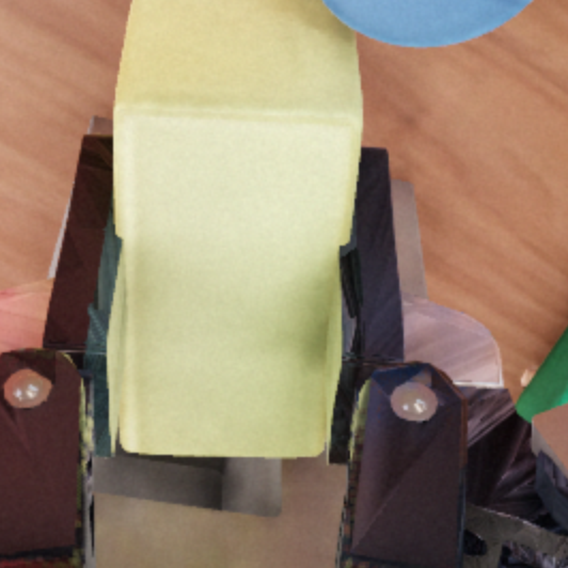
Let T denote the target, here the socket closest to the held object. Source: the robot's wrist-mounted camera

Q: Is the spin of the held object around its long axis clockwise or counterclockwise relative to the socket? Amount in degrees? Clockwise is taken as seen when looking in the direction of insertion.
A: 1.1° clockwise

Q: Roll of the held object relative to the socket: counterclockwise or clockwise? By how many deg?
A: 1.1° clockwise

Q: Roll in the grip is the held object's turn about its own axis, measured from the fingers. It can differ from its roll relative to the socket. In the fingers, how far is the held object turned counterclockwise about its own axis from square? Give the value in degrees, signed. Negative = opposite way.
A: 0.7

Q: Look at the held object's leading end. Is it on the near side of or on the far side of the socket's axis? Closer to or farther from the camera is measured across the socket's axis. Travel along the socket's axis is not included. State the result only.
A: far side

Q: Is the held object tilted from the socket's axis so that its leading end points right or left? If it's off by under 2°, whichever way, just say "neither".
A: right

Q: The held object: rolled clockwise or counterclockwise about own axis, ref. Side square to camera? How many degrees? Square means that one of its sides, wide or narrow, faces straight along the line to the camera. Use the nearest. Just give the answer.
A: 0.4° counterclockwise

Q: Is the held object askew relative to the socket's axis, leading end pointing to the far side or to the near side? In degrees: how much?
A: 1.2° to the near side
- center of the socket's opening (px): x=188, y=415
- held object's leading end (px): x=225, y=379
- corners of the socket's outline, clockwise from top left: x=102, y=320, x=279, y=351, x=281, y=519, x=80, y=490
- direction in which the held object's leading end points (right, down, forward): [-0.07, 0.83, 0.55]
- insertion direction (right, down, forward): [-0.30, 0.75, 0.59]
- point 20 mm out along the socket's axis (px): x=222, y=336

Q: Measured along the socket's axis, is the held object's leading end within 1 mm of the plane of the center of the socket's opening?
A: no
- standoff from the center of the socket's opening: 9.7 mm
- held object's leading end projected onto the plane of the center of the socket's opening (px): x=209, y=417
